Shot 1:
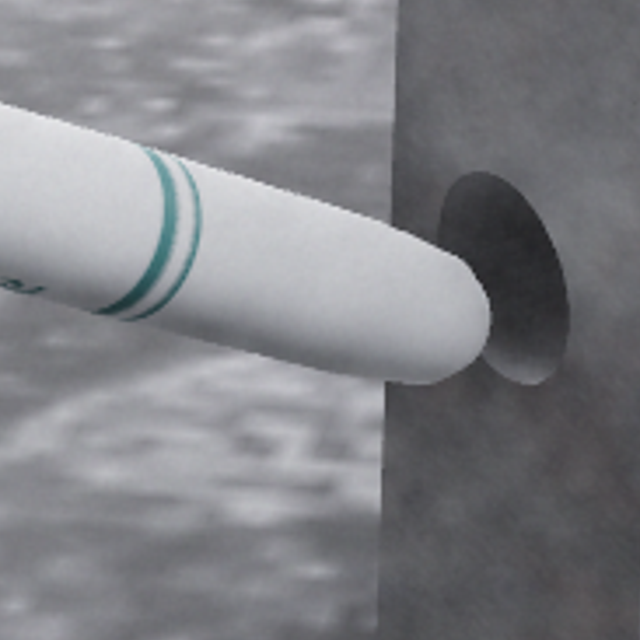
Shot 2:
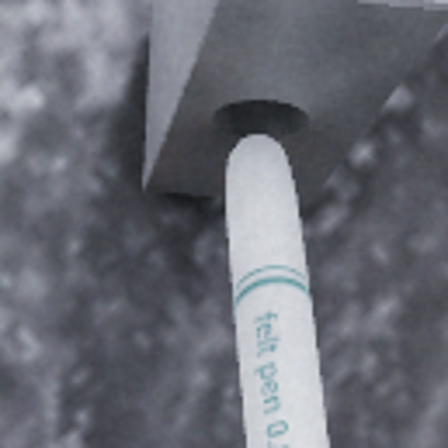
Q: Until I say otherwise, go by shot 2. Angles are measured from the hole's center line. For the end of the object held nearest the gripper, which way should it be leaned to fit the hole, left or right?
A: left
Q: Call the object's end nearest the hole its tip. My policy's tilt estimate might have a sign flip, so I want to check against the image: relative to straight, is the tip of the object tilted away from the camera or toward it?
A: The tip is tilted away from the camera.
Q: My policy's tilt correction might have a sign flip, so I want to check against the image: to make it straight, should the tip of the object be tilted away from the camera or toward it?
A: The tip should be tilted toward the camera.
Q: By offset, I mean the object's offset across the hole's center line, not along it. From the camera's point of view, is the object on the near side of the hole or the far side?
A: The far side.
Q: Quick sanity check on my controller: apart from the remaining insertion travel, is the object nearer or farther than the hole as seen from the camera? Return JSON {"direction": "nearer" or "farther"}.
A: {"direction": "farther"}
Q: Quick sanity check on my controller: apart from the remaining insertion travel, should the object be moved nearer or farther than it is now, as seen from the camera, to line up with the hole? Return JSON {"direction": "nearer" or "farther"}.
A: {"direction": "nearer"}
